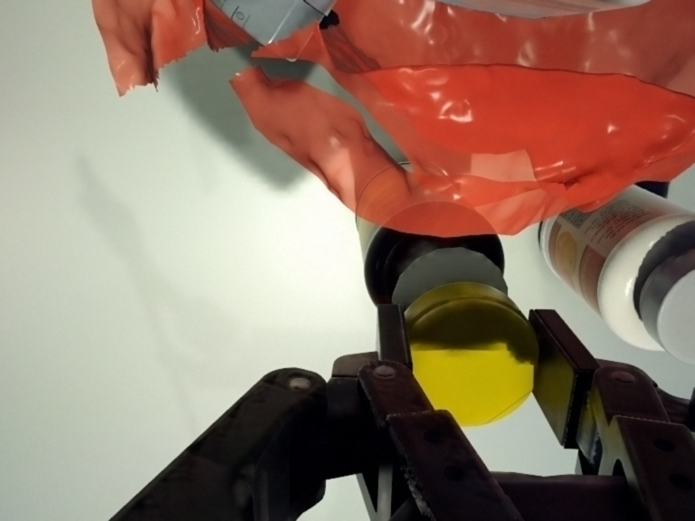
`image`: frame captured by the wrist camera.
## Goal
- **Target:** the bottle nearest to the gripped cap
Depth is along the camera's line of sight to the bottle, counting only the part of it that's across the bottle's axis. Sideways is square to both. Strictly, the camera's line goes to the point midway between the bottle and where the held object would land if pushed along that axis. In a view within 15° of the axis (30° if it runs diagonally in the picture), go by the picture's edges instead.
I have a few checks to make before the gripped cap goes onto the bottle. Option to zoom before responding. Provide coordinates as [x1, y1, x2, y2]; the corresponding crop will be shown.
[300, 150, 550, 400]
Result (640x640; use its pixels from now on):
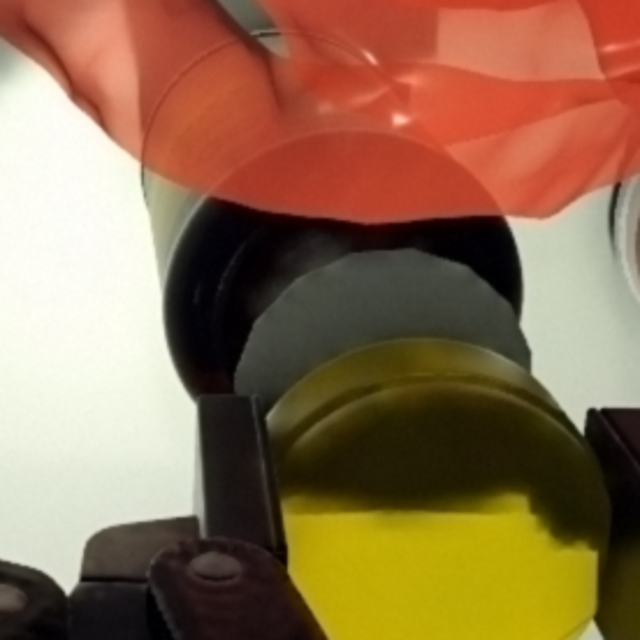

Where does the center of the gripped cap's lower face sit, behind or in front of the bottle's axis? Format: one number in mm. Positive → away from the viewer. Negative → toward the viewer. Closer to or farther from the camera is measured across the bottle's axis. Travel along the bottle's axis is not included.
+9

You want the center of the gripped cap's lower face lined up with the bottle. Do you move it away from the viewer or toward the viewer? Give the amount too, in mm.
9 mm toward

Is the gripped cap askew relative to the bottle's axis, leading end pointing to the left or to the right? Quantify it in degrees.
3° right

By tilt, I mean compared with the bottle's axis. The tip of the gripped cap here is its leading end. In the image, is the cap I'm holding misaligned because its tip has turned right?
Yes

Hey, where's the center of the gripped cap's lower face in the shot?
(410, 494)

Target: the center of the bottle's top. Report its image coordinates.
(383, 391)

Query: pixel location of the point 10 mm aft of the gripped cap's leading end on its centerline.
(426, 538)

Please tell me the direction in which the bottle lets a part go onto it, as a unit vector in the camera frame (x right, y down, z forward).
[-0.03, -0.34, 0.94]

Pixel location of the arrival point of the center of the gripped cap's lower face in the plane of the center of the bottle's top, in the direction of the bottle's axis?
(396, 462)

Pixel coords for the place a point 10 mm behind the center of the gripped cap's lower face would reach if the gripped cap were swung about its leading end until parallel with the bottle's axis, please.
(430, 537)
